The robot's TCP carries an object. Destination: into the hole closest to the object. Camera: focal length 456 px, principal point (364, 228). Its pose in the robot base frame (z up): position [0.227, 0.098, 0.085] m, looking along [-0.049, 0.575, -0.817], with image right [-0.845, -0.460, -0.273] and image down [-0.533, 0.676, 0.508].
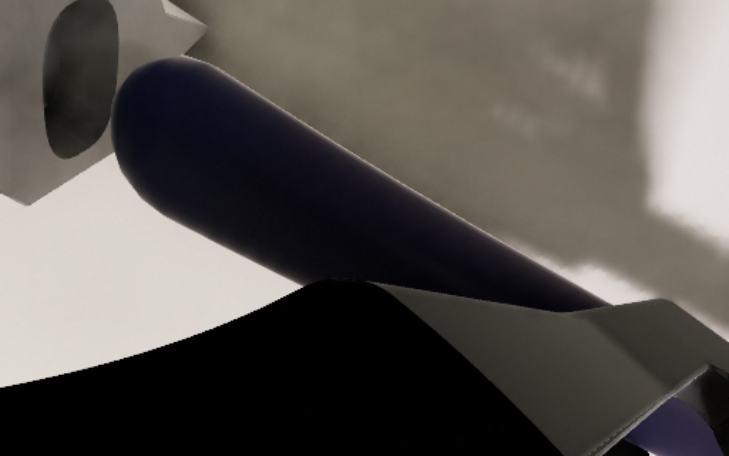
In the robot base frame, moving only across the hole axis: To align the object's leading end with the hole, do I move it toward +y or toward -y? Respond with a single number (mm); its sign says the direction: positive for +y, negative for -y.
-0.4

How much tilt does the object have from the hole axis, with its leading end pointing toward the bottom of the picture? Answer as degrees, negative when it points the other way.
4

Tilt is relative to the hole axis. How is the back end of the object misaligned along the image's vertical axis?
Tilted up

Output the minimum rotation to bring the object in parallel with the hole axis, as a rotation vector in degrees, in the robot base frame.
[0, -1, -6]

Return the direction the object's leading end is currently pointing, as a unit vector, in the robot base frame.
[0.99, 0.10, -0.02]

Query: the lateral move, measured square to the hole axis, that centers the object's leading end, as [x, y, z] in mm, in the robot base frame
[0.0, -0.4, 0.1]

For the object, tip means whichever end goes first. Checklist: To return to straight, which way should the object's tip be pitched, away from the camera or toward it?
The tip should be pitched 5° toward the camera.

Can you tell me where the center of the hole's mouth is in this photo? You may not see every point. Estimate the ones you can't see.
(83, 85)

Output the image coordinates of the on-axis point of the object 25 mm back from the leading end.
(275, 194)

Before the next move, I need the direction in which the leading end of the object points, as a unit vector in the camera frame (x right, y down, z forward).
[-0.88, -0.47, 0.03]

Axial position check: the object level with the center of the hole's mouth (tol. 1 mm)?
No

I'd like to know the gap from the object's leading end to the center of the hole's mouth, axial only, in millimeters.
7.1

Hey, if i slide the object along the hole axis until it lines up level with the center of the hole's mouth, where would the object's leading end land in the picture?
(83, 87)

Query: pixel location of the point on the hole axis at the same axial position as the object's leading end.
(125, 112)

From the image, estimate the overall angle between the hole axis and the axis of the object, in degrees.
6
